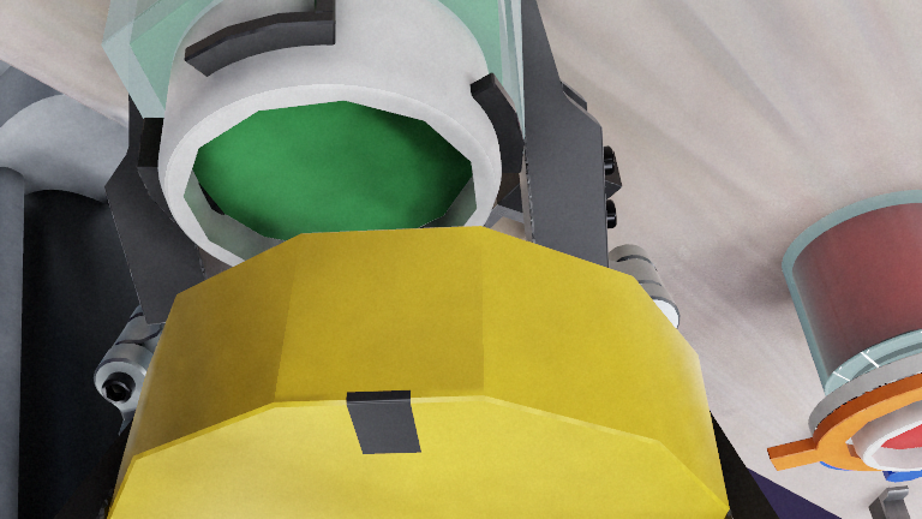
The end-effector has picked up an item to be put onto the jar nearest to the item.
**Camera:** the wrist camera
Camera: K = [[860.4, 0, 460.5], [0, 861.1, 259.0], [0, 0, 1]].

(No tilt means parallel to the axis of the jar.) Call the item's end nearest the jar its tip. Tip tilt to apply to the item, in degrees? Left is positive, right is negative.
+5°

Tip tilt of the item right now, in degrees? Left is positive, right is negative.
-5°

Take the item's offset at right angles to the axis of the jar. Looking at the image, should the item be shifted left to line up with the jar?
Yes

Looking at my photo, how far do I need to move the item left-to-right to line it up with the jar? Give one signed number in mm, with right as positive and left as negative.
-10 mm

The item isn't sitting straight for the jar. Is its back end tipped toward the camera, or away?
Toward

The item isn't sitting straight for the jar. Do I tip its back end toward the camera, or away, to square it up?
Away
